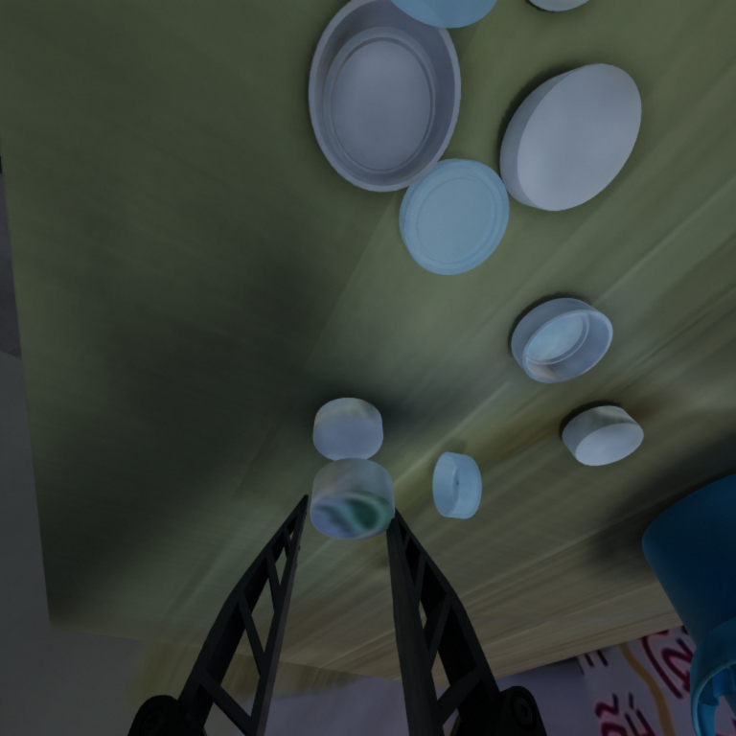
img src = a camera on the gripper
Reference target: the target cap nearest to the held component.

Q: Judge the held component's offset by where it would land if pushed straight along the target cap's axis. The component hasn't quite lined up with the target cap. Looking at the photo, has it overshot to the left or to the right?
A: It has overshot to the right.
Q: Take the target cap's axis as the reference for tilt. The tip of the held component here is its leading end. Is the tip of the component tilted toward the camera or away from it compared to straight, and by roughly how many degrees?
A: Away from the camera, 4°
